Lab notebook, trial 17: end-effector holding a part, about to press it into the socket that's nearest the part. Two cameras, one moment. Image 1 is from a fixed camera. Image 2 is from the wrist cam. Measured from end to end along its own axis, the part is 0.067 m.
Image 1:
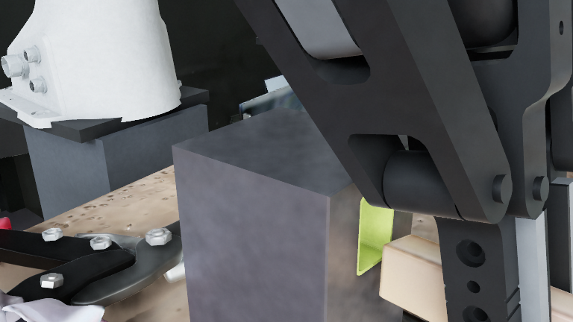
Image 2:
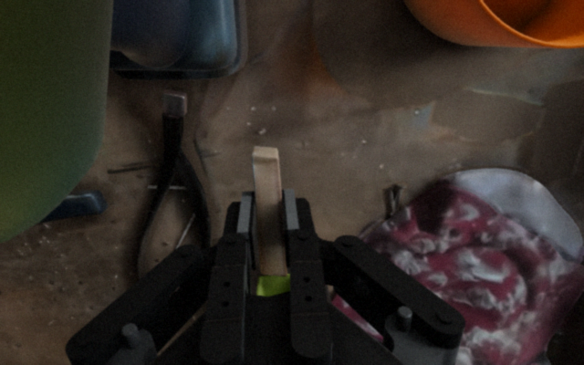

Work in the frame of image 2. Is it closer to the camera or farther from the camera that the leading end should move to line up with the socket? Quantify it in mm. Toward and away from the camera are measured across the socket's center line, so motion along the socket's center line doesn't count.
closer, 11 mm

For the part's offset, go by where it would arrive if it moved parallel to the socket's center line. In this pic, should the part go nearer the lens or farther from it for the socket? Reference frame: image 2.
Nearer

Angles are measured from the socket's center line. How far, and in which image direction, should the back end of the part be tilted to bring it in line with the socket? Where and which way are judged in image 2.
6° to the left

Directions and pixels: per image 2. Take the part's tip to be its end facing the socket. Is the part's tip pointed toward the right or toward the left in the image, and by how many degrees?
Toward the left, 6°

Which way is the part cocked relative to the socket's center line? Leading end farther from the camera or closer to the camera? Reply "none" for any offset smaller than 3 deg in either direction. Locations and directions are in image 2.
none
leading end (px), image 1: (391, 263)
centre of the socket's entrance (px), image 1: (376, 228)
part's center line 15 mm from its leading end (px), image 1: (437, 284)
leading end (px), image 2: (274, 268)
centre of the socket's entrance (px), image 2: (277, 287)
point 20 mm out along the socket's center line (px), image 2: (271, 254)
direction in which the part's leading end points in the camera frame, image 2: [0.04, 0.95, 0.32]
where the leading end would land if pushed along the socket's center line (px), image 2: (276, 277)
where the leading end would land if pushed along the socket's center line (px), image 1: (375, 257)

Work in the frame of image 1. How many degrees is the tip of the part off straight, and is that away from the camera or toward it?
5°, away from the camera

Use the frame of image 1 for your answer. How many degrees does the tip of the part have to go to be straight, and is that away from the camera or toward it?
5°, toward the camera

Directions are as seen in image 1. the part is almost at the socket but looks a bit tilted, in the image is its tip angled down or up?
its tip is angled up.

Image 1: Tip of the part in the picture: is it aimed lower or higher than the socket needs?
higher
